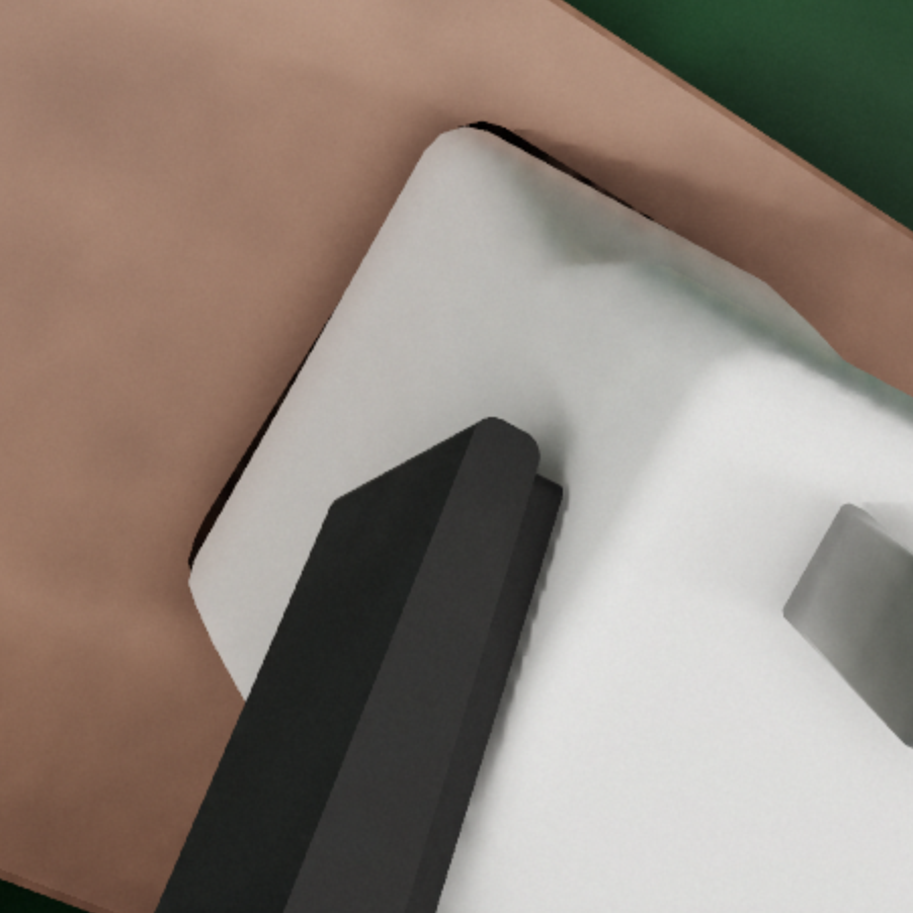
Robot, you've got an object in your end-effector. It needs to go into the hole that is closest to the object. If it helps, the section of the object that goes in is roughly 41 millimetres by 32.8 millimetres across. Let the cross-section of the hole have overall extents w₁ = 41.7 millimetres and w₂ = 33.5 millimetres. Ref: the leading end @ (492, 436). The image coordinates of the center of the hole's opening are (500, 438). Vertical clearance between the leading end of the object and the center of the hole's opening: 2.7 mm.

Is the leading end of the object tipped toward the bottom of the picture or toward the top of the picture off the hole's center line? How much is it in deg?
up, 1°

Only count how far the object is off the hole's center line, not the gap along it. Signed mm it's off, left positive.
1.3 mm

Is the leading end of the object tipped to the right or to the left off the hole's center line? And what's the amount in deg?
right, 1°

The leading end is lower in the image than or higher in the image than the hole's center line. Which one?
higher

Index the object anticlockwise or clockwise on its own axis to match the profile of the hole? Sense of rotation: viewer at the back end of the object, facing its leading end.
clockwise

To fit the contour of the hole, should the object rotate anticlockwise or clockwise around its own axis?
clockwise

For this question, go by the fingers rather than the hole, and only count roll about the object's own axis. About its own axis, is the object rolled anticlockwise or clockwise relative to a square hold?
anticlockwise
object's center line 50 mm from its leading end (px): (711, 716)
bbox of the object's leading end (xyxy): [171, 108, 787, 735]
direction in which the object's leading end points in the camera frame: [-0.38, -0.24, 0.90]
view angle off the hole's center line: 23°
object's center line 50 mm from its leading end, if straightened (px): (723, 702)
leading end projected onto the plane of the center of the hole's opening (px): (483, 426)
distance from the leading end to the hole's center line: 1.7 mm
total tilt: 1°
